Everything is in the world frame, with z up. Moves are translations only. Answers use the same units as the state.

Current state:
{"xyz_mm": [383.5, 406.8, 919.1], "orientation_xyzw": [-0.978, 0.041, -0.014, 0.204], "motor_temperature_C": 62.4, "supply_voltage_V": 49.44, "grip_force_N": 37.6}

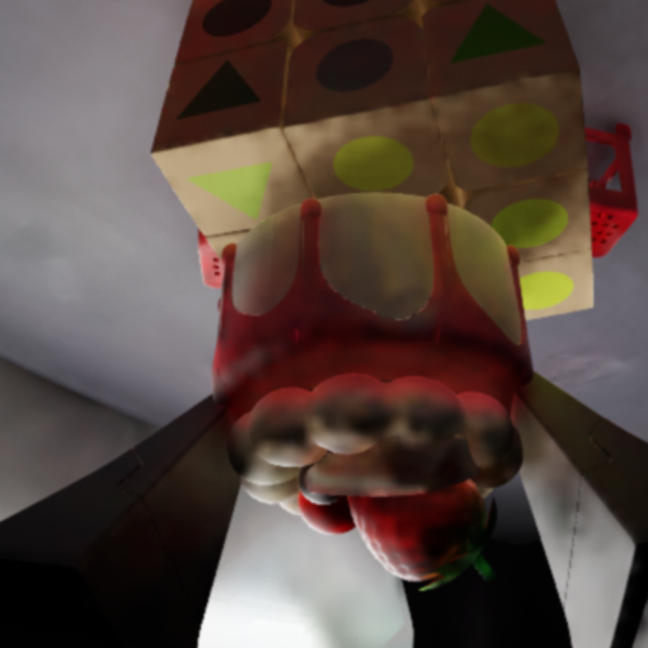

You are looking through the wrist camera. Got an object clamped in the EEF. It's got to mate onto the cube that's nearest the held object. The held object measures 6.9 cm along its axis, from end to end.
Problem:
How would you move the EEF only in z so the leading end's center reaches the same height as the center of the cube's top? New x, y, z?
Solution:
[383.5, 406.8, 909.8]
